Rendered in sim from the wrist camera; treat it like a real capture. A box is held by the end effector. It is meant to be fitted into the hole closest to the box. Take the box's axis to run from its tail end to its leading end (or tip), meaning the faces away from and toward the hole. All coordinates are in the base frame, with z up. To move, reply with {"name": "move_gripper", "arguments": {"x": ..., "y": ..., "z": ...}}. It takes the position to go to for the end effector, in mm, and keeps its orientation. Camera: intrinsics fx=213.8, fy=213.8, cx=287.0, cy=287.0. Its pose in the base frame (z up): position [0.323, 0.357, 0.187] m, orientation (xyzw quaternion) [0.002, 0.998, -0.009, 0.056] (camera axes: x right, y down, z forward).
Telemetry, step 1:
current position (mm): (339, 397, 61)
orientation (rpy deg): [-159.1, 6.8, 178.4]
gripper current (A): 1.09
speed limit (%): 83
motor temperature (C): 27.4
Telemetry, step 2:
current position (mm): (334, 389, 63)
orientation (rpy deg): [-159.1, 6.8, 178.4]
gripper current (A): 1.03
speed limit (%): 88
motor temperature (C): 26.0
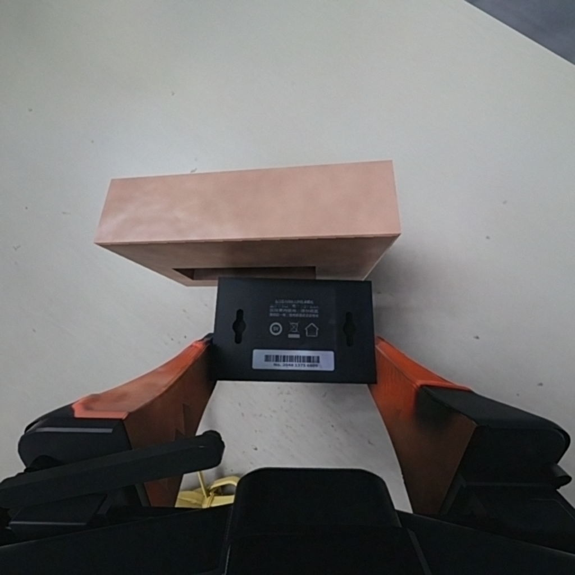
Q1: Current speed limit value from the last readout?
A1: 88%
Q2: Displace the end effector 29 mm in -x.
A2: {"name": "move_gripper", "arguments": {"x": 305, "y": 389, "z": 63}}
